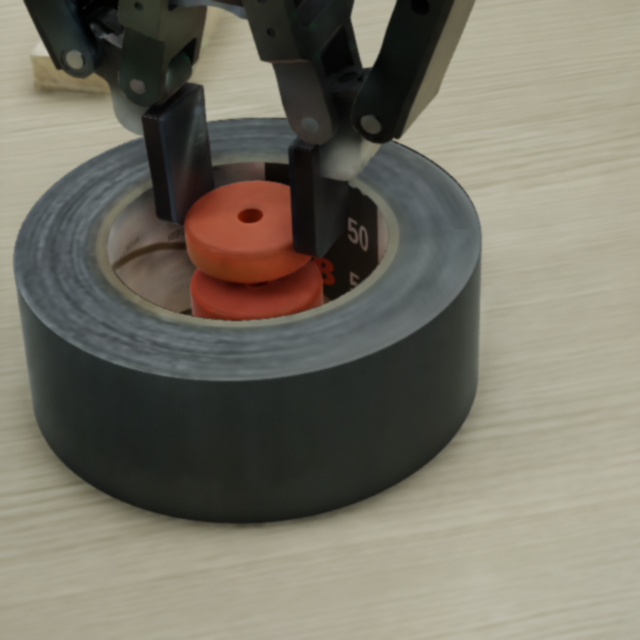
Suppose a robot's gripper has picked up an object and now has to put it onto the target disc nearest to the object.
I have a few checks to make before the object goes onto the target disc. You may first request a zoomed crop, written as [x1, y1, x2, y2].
[120, 140, 350, 370]
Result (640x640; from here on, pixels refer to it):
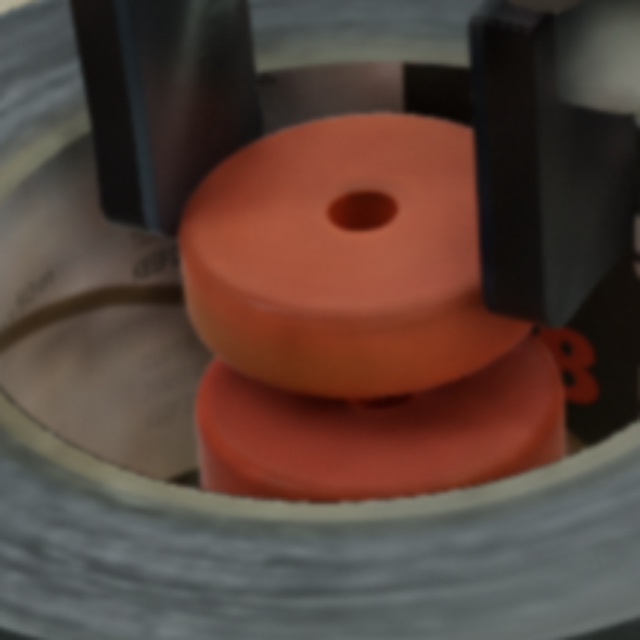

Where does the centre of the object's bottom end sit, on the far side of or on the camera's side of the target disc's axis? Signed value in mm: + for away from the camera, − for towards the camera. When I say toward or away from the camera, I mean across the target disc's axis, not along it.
9.7

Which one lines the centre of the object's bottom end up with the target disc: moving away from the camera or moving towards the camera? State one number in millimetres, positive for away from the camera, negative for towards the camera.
-9.7

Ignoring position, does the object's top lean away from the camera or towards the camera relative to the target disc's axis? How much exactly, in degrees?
Towards, 1 degree

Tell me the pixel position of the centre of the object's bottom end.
[370, 294]

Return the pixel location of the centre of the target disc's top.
[378, 387]

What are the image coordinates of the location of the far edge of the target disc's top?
[372, 283]

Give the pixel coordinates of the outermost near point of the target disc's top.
[385, 496]

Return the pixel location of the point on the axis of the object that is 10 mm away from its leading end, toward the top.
[362, 213]

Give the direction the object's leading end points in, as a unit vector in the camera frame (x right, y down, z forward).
[0.06, 0.79, 0.61]

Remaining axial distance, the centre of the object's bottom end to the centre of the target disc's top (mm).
4.6 mm

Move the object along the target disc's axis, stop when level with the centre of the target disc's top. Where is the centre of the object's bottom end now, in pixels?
[372, 332]
